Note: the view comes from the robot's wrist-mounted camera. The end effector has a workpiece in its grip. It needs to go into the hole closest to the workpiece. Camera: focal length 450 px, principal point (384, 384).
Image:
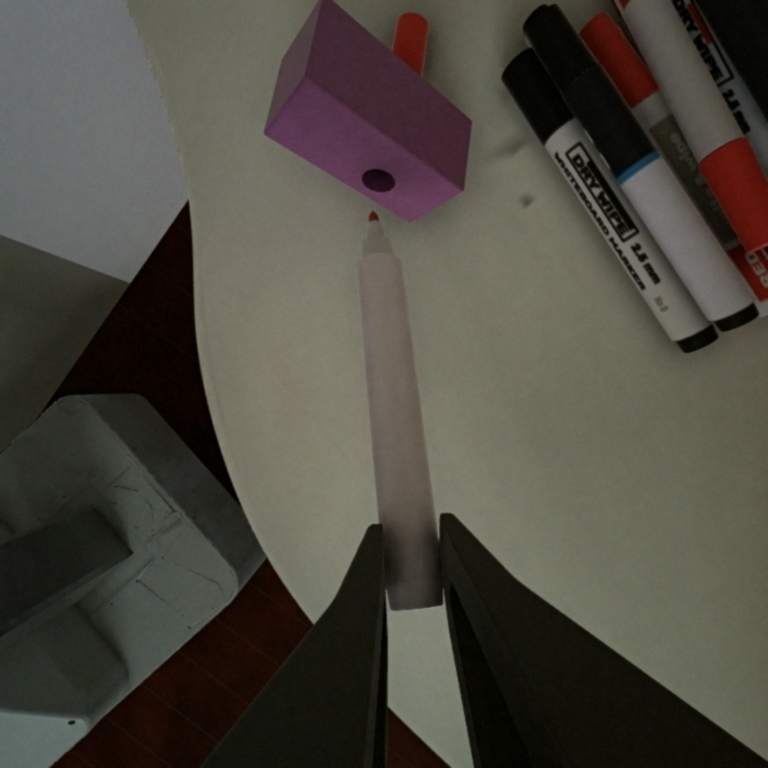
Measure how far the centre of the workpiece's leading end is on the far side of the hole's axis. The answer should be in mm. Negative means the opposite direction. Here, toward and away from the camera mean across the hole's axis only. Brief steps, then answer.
Leading end at (372, 212), hole at (378, 181)
Gap along the axis ≈ 13.1 mm
Pushed straight in, it lands at (378, 179)
Its miss has a component of 1.3 px closer to the camera
Scale that way ≈ 1.89 px/mm
Offset = 1.3 / 1.89 = 0.7 mm
=> -0.7

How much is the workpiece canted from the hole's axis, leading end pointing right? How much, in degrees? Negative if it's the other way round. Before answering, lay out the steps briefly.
Leading end at (372, 212)
50 mm back along its center line: (386, 339)
If it were straight, that would be at (349, 349)
The difference has a component of 34.1 px right
At about 3.23 px/mm, that's 34.1 / 3.23 = 10.6 mm
Its rear end leans asin(10.6 / 50) = 12° that way, so its leading end points left
=> -12

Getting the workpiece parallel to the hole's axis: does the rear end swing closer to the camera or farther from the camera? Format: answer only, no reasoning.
Farther

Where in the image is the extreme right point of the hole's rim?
(395, 184)

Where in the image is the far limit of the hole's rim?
(376, 191)

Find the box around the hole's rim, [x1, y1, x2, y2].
[361, 168, 395, 192]

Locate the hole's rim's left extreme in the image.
(361, 177)

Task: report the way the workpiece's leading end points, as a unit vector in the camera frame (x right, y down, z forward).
[-0.09, -0.91, 0.39]
